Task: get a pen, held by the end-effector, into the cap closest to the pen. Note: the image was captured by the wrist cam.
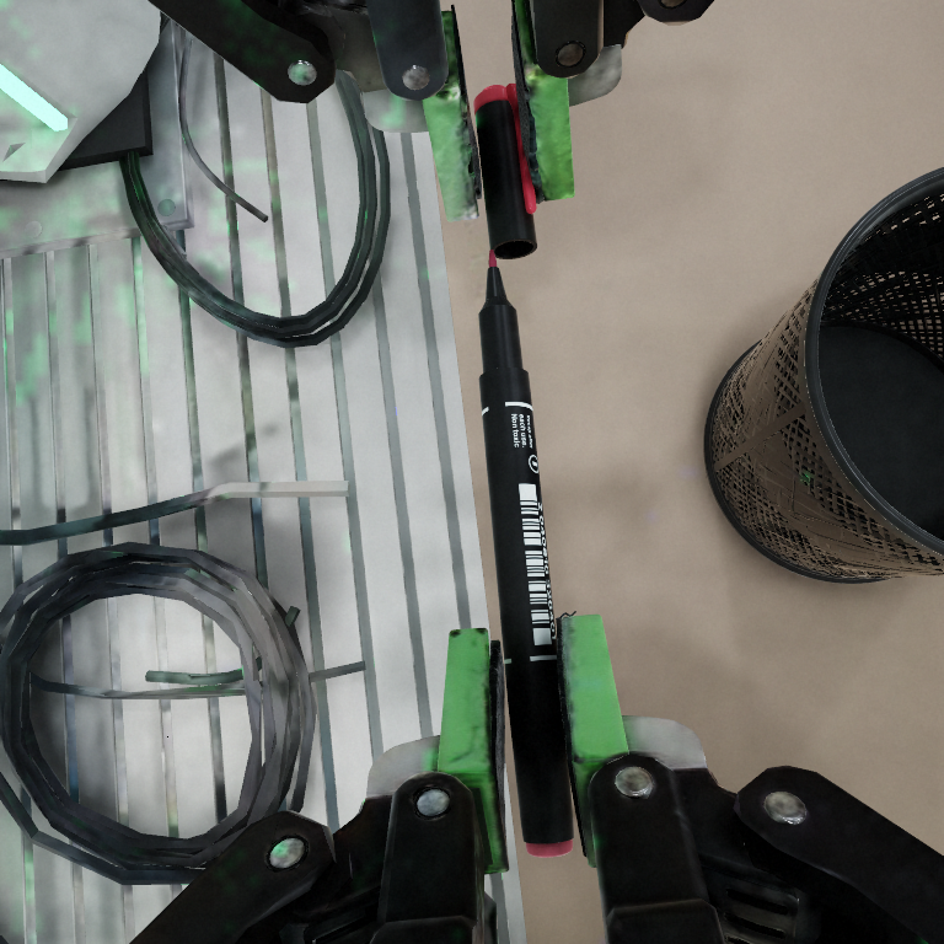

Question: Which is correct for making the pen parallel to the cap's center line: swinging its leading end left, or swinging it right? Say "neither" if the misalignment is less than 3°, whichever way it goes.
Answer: neither
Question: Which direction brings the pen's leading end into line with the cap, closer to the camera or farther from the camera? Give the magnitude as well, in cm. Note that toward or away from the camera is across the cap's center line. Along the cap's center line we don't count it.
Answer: Farther, 0.25 cm
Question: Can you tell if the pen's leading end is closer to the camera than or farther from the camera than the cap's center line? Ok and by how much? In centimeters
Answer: Closer, 0.25 cm
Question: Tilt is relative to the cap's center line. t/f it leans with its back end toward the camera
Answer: true
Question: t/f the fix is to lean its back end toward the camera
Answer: false
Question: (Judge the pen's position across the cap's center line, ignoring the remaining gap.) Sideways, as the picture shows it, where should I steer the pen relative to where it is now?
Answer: Further right
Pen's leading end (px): [491, 249]
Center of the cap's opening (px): [513, 249]
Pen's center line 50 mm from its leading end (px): [512, 461]
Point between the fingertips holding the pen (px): [532, 671]
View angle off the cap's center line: 66°
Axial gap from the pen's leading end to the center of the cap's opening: 0.03 cm
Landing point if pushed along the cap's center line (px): [491, 248]
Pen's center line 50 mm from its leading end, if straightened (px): [517, 468]
